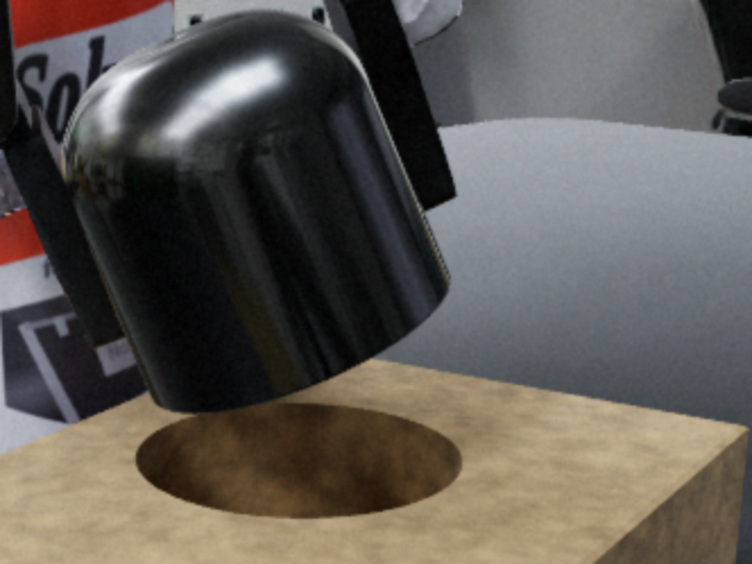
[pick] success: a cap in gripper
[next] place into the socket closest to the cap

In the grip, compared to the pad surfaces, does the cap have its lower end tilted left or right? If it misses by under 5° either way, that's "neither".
neither

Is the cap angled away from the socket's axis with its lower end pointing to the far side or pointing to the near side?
far side

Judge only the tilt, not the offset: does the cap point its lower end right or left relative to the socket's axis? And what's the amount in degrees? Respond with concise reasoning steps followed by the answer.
Lower end at [297, 333]
50 mm back along its center line: [178, 53]
If it were straight, that would be at [298, 24]
The difference has a component of 119.6 px left
At about 6.43 px/mm, that's 119.6 / 6.43 = 18.6 mm
Its top leans asin(18.6 / 50) = 22° that way, so its lower end points right
Answer: 22° right
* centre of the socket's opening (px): [296, 454]
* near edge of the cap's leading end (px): [301, 391]
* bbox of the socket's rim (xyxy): [136, 403, 461, 518]
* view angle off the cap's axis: 72°
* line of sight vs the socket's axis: 69°
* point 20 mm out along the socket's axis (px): [297, 342]
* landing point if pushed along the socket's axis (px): [296, 455]
